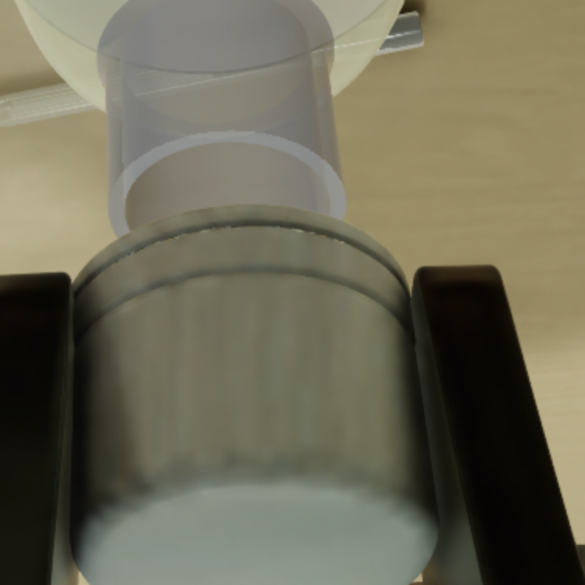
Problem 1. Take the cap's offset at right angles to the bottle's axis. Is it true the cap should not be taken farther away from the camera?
No
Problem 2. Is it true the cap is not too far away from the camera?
Yes
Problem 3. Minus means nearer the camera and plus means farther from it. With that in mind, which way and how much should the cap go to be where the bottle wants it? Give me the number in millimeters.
+6.2 mm
